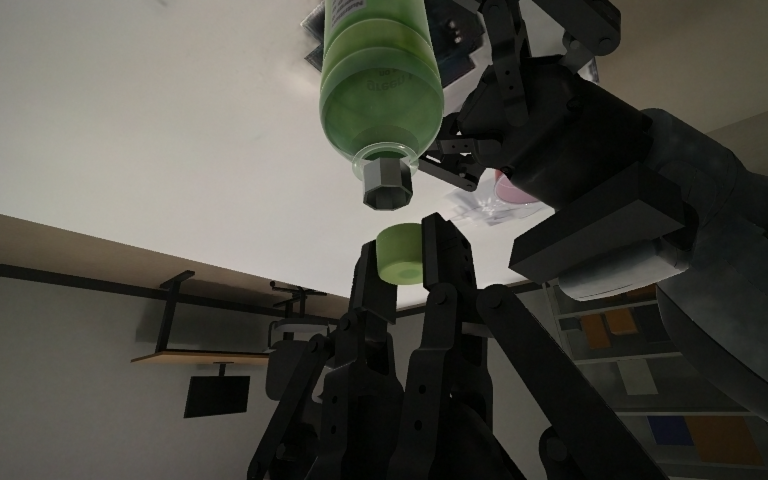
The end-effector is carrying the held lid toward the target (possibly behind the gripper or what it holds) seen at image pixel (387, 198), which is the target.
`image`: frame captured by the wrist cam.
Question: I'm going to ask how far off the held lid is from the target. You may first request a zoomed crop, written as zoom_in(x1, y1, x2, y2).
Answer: zoom_in(330, 130, 500, 300)
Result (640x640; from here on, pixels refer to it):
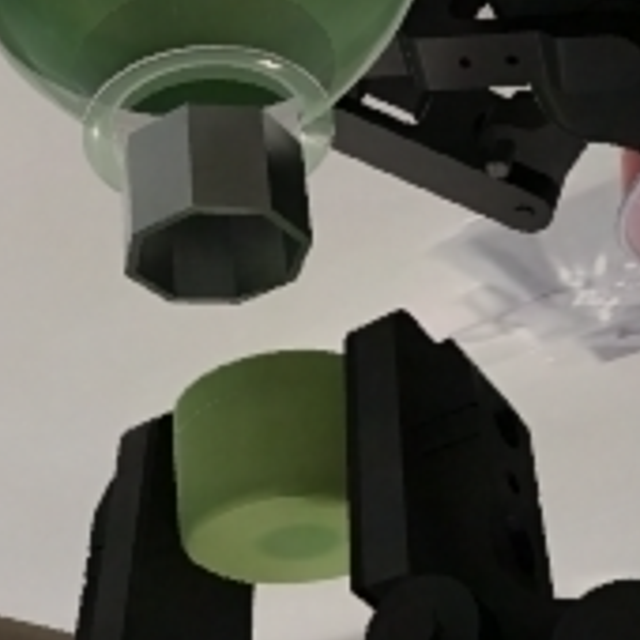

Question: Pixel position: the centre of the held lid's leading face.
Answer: (287, 412)

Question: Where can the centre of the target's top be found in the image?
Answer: (217, 258)

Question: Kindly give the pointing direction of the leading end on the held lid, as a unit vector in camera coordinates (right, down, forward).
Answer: [-0.04, -0.86, 0.50]

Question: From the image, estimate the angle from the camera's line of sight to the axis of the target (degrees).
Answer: 58 degrees

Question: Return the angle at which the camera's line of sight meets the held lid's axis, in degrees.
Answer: 60 degrees

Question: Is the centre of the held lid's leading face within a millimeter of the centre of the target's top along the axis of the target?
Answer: no

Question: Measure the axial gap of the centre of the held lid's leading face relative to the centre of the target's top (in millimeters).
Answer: 16.3 mm

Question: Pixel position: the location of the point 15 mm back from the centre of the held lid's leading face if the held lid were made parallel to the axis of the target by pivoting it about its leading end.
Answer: (298, 524)

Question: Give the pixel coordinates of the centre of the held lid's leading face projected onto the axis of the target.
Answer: (225, 376)

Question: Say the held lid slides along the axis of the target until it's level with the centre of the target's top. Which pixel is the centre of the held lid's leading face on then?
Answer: (277, 300)

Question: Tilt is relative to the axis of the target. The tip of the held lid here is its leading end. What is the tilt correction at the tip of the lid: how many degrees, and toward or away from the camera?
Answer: 5° toward the camera

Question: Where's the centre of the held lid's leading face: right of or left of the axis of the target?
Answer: right

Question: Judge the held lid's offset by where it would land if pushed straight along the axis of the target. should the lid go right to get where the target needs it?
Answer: no

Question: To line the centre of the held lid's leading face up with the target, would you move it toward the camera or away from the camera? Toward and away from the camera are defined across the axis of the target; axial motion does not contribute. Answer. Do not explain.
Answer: toward
